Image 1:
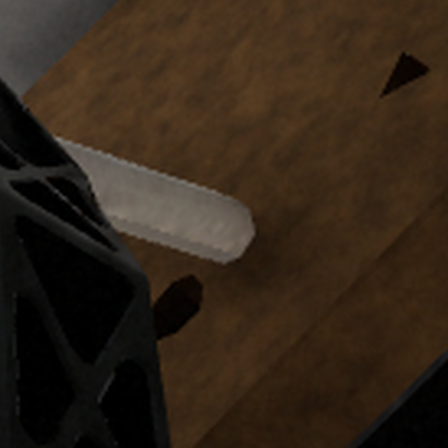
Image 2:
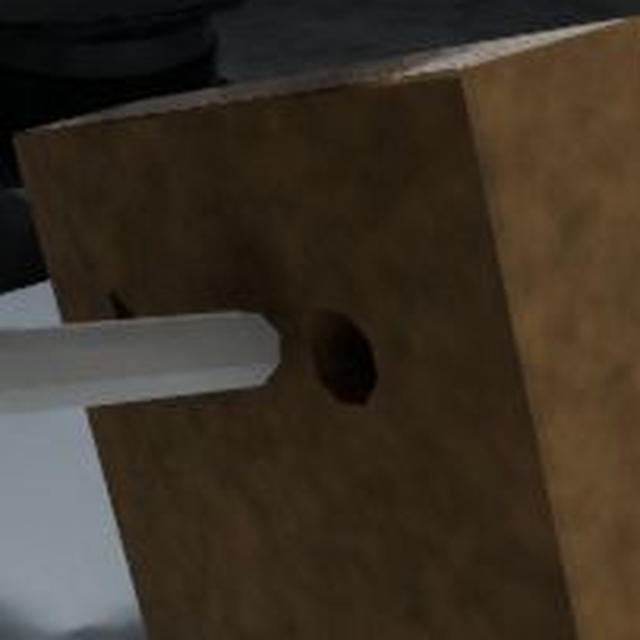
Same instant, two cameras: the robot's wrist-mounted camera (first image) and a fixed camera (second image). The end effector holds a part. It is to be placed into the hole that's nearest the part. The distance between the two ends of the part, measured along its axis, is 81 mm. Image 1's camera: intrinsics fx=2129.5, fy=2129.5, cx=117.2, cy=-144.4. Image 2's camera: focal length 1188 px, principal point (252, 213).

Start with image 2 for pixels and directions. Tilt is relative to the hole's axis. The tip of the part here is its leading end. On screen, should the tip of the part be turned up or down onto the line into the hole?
up
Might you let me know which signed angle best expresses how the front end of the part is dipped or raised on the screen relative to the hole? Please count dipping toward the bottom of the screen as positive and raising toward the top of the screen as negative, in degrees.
+11°
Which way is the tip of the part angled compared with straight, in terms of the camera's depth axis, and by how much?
Away from the camera, 23°
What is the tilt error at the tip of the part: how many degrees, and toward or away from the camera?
23° away from the camera
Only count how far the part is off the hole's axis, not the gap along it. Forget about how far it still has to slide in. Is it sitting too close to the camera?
No
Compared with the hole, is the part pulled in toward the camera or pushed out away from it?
Pushed out
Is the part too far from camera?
Yes
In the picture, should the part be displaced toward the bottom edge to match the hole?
Yes
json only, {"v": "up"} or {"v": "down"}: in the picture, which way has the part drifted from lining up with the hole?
{"v": "up"}
